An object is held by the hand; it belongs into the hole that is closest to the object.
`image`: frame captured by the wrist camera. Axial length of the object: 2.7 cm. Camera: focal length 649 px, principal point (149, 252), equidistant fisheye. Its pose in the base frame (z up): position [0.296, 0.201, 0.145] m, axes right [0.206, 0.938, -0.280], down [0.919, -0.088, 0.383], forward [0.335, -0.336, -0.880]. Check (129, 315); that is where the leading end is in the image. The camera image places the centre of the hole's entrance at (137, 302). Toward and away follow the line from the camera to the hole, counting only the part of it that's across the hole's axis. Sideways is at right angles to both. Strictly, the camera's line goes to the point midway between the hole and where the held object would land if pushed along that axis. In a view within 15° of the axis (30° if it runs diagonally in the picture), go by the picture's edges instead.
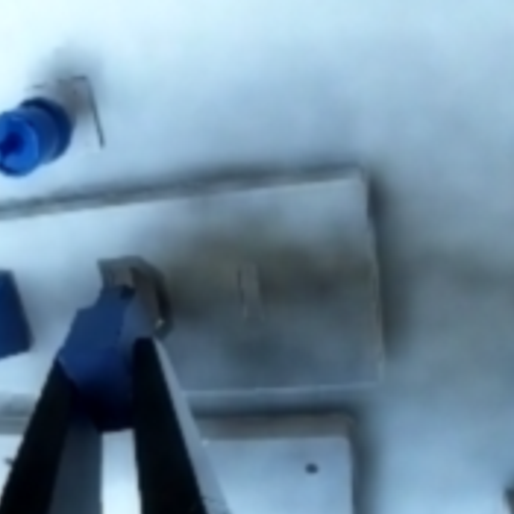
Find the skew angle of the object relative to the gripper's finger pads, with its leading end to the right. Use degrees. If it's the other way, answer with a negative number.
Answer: 0
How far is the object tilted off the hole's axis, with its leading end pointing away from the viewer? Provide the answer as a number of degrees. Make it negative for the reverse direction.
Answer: -1
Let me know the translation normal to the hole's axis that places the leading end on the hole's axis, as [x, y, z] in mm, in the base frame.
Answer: [0.2, -0.2, 0.0]
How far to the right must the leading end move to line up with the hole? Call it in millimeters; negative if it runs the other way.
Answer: 0
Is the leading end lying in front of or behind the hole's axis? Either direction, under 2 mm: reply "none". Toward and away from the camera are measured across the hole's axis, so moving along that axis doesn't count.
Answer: none
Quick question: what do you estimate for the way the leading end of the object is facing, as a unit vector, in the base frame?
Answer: [-0.13, -0.12, -0.98]
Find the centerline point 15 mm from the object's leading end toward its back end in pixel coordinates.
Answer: (117, 355)
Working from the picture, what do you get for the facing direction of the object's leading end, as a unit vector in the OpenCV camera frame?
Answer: [0.14, -0.48, 0.86]
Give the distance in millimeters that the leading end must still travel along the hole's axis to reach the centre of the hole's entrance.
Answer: 7 mm
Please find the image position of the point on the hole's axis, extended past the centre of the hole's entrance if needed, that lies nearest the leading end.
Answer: (128, 316)
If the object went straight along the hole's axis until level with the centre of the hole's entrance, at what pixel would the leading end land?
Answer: (138, 301)
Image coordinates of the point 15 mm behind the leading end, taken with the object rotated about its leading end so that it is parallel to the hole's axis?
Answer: (107, 348)
